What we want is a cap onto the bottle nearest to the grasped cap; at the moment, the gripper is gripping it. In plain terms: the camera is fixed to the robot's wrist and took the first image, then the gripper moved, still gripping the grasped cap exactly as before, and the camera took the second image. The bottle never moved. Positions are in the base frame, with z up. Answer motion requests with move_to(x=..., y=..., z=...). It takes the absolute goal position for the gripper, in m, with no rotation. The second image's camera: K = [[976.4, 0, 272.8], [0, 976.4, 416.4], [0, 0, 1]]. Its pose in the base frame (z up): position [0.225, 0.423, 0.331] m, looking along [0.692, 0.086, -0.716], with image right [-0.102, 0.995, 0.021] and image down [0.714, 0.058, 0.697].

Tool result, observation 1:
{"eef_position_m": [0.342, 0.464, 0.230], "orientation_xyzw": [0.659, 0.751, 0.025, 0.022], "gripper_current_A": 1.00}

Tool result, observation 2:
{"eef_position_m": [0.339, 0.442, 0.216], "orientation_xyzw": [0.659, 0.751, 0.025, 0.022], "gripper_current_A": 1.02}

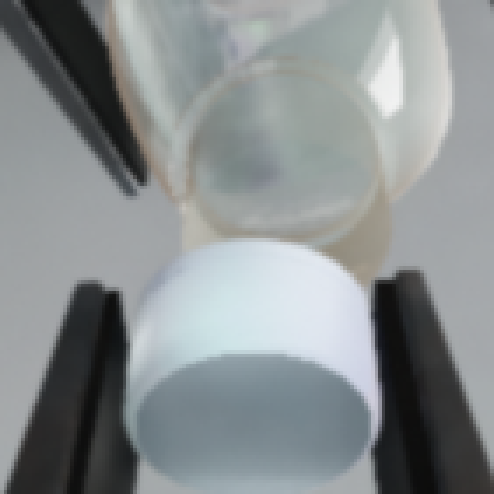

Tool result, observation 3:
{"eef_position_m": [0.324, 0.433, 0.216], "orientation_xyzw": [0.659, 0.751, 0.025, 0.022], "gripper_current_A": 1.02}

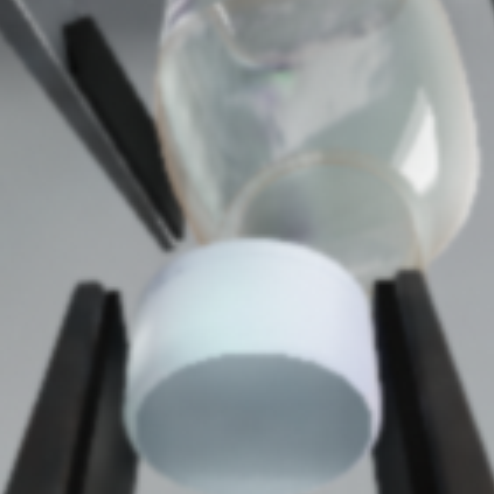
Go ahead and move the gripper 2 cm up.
move_to(x=0.324, y=0.433, z=0.236)
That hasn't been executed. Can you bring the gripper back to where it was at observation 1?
move_to(x=0.342, y=0.464, z=0.230)
